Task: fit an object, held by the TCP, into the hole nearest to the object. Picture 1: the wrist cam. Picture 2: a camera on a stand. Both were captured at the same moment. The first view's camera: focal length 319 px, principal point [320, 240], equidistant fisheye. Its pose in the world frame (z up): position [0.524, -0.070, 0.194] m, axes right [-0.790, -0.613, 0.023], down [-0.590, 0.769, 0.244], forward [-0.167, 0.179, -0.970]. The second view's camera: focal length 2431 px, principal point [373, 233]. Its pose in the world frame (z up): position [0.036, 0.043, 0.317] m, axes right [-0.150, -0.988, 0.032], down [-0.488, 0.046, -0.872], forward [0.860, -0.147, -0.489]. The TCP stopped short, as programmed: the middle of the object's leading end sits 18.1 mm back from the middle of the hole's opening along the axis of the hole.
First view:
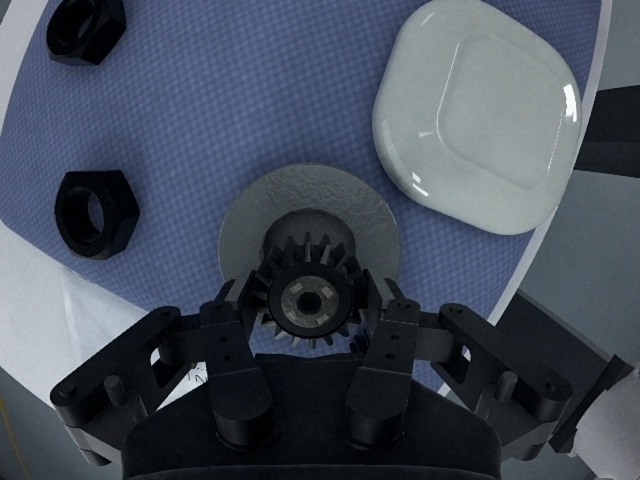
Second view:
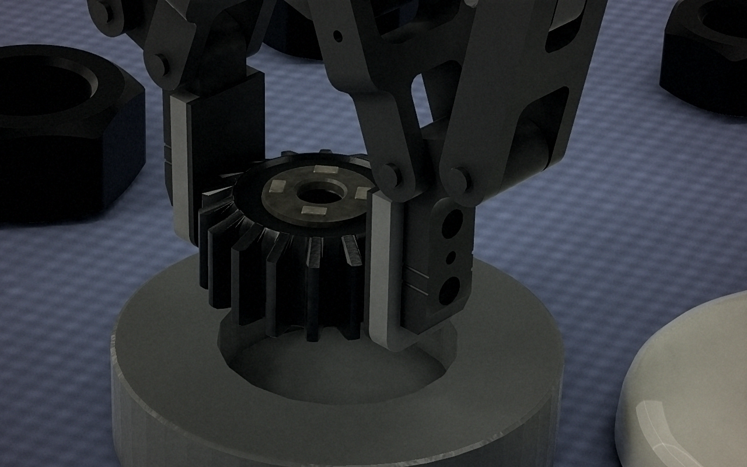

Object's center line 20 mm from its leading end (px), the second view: [320, 201]
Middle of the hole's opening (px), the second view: [338, 338]
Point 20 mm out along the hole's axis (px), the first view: [308, 270]
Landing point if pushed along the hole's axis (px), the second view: [316, 351]
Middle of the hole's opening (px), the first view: [309, 258]
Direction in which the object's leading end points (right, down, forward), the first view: [-0.03, -0.25, 0.97]
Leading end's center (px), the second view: [318, 281]
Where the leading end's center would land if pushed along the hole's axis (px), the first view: [310, 271]
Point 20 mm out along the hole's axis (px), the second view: [340, 261]

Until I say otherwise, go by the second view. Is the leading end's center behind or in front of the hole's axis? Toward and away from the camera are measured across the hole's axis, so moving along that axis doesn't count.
In front

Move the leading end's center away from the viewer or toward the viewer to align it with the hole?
Away
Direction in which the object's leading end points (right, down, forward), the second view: [-0.03, 0.87, 0.50]
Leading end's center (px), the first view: [310, 283]
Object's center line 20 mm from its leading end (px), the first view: [309, 300]

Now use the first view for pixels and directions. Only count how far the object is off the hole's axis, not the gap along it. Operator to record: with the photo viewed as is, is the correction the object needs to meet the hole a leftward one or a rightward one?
Leftward

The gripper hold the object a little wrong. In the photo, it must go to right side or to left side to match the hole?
Left side
